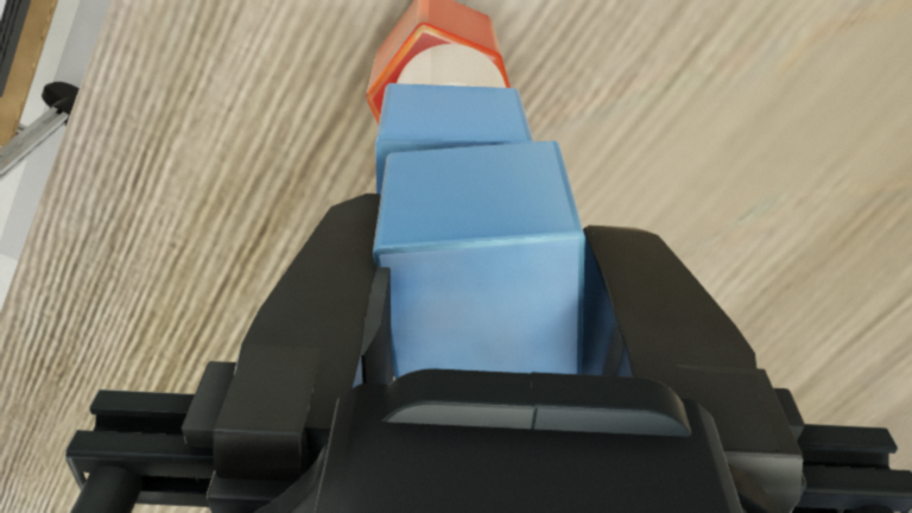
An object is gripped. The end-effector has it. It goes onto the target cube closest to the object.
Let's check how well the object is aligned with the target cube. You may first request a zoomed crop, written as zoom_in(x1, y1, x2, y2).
zoom_in(340, 10, 670, 340)
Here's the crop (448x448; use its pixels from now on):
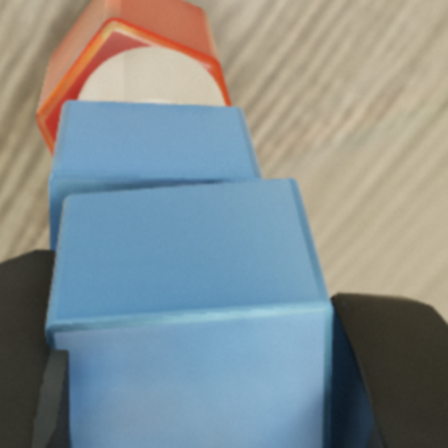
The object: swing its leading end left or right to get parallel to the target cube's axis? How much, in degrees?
left, 1 degree
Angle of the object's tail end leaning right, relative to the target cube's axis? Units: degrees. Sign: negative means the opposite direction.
-1
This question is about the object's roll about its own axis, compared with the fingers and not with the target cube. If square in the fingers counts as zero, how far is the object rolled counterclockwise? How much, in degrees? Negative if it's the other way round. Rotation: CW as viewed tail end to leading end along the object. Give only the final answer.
7
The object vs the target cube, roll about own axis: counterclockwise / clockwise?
counterclockwise
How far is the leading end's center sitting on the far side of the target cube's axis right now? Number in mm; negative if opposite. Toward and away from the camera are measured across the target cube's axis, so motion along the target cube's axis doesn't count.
-0.4
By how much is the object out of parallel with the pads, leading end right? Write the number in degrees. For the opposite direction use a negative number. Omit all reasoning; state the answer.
-2
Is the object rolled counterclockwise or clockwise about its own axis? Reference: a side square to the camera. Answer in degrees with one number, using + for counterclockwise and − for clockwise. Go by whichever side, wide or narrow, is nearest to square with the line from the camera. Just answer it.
0
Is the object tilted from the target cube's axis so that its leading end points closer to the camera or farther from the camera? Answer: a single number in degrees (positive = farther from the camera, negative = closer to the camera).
-4
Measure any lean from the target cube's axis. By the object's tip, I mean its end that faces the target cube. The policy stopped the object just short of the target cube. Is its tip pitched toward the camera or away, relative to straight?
Its tip is pitched toward the camera.
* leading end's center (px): [187, 284]
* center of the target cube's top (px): [153, 275]
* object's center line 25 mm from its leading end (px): [195, 403]
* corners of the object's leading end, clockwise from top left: [62, 191], [300, 174], [298, 365], [90, 379]
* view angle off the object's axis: 33 degrees
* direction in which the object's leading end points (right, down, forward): [-0.01, -0.59, 0.81]
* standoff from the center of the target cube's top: 3.7 mm
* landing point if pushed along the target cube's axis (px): [186, 270]
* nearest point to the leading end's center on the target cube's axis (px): [153, 289]
